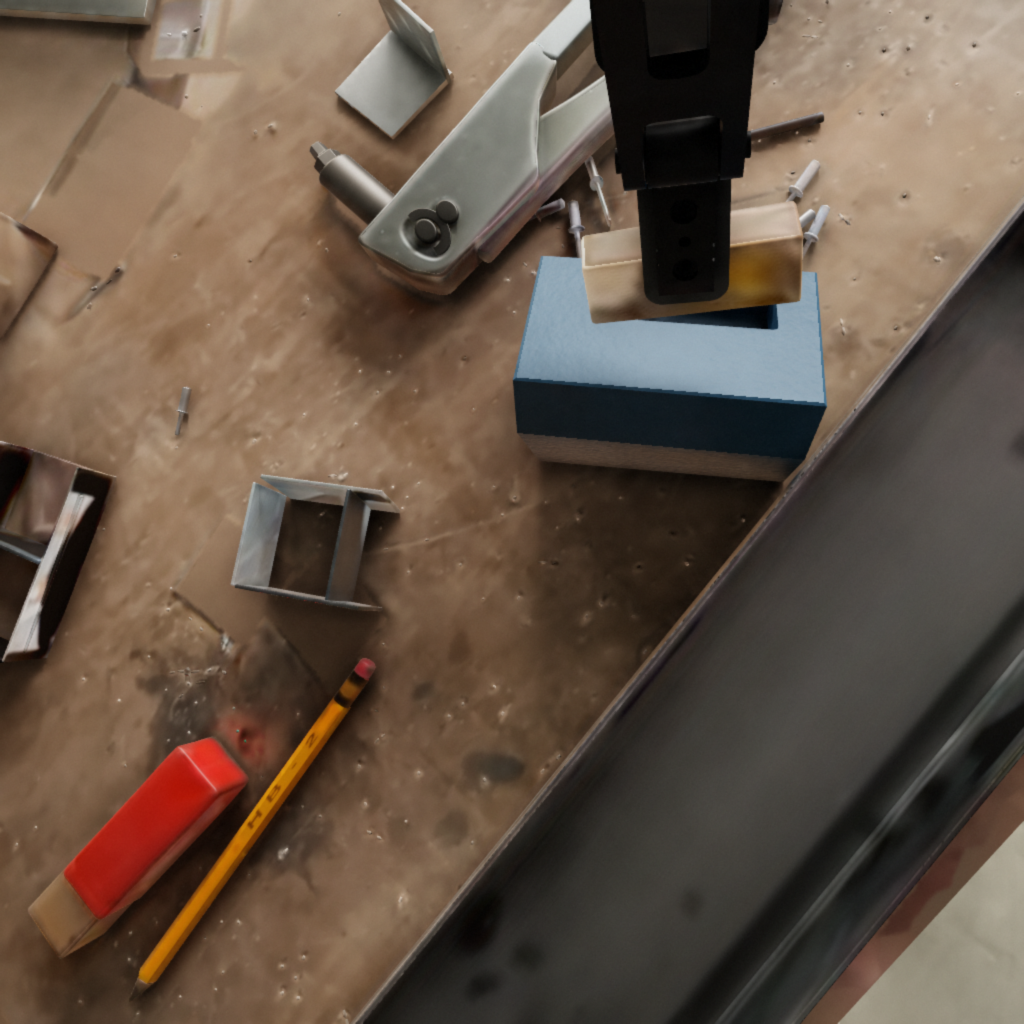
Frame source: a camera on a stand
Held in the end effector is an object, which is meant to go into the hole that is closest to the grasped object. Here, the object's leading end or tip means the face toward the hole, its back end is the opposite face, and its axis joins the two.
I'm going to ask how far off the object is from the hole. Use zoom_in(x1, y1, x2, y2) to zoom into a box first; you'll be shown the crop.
zoom_in(530, 170, 890, 530)
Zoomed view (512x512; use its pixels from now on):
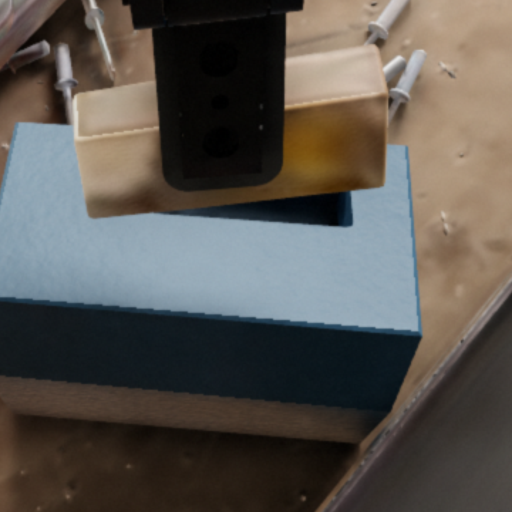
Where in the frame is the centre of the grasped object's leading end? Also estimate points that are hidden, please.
(228, 181)
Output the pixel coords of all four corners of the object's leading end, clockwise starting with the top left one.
(89, 173), (377, 138), (385, 189), (83, 223)
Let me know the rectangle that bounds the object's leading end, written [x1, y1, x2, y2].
[83, 138, 385, 223]
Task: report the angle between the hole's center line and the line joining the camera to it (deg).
49.4 deg
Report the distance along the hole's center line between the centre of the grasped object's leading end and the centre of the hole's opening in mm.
27.8 mm
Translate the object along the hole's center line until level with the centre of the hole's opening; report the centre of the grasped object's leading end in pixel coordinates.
(211, 278)
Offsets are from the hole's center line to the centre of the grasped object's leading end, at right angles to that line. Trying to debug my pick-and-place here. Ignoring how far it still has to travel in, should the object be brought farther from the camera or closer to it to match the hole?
Farther
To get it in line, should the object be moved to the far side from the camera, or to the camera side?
To the far side from the camera, 30.2 mm.
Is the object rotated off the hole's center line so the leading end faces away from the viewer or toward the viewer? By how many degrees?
toward, 4.3 deg
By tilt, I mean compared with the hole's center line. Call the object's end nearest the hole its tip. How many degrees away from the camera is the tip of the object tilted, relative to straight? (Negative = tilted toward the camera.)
-4.3°
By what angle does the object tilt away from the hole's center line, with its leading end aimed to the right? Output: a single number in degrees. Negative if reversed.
11.7
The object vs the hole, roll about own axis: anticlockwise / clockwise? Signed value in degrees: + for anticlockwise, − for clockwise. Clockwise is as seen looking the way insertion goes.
2.5
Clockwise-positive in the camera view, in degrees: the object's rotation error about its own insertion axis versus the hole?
-2.5°
